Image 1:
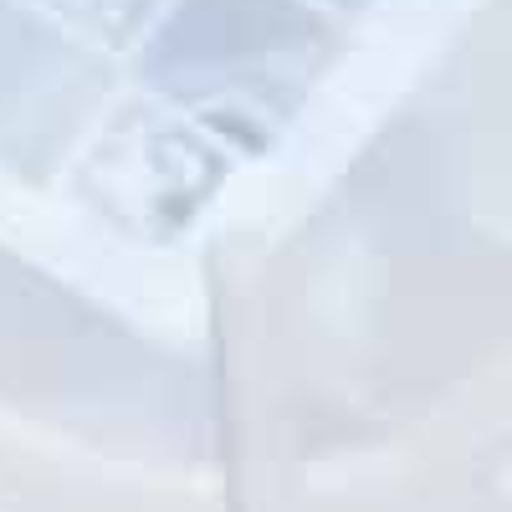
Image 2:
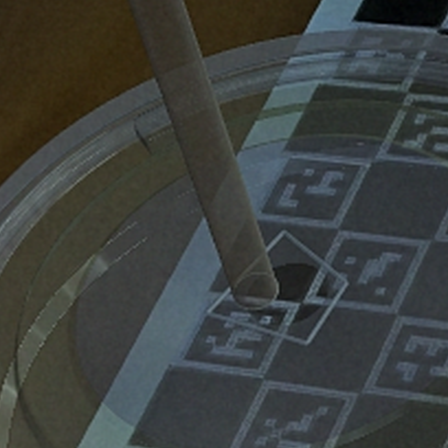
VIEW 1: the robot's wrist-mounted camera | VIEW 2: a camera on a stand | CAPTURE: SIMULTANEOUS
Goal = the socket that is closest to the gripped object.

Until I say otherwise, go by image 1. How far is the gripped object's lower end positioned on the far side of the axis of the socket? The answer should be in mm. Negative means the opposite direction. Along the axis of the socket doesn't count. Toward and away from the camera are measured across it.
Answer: 2.3
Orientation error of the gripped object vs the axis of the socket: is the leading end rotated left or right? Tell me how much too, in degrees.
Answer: 7° left
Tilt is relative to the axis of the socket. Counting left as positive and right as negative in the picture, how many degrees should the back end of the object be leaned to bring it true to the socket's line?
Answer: 7°
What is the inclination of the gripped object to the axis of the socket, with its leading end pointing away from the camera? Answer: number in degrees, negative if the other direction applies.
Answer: 0
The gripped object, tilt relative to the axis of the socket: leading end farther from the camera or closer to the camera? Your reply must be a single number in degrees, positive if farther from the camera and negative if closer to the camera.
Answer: 0
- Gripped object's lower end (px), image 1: x=241, y=253
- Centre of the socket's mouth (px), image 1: x=198, y=193
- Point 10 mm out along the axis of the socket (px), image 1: x=188, y=268
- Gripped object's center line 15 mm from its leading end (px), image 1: x=252, y=369
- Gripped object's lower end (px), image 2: x=255, y=291
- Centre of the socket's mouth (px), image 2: x=276, y=286
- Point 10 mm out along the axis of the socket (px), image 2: x=258, y=233
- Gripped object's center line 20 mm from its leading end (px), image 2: x=222, y=194
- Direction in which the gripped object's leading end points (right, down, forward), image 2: [0.17, 0.56, 0.81]
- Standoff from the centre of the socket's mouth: 4.2 mm
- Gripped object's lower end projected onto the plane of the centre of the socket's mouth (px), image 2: x=263, y=313
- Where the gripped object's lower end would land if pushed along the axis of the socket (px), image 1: x=245, y=222
